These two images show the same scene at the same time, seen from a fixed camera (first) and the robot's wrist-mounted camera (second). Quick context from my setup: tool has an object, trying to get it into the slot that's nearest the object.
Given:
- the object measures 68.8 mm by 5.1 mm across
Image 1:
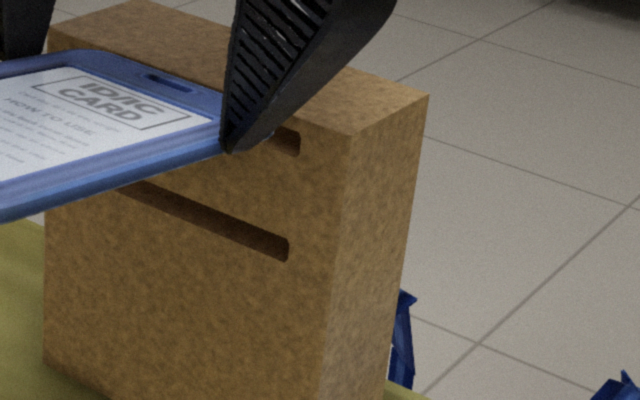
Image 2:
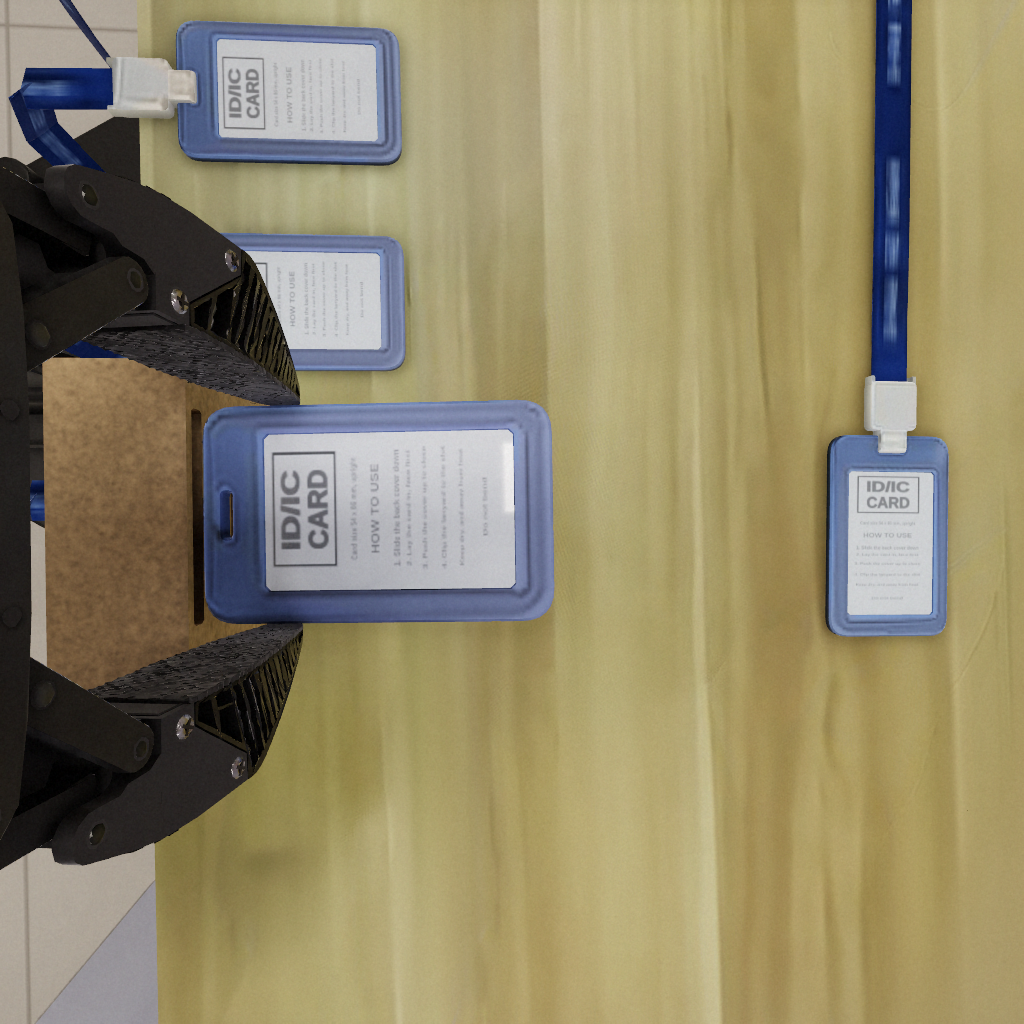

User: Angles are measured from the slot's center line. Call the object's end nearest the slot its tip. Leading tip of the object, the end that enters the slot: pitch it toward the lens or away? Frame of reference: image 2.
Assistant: Toward the lens
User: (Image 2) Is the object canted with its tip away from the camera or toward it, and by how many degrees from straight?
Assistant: Tip away from the camera, 7°
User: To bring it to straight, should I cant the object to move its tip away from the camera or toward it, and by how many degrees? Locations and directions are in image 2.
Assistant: Tip toward the camera, 7°
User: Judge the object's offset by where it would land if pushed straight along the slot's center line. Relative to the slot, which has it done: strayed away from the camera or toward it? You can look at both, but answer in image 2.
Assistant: toward
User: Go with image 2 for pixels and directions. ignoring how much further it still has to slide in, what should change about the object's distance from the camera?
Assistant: make it farther
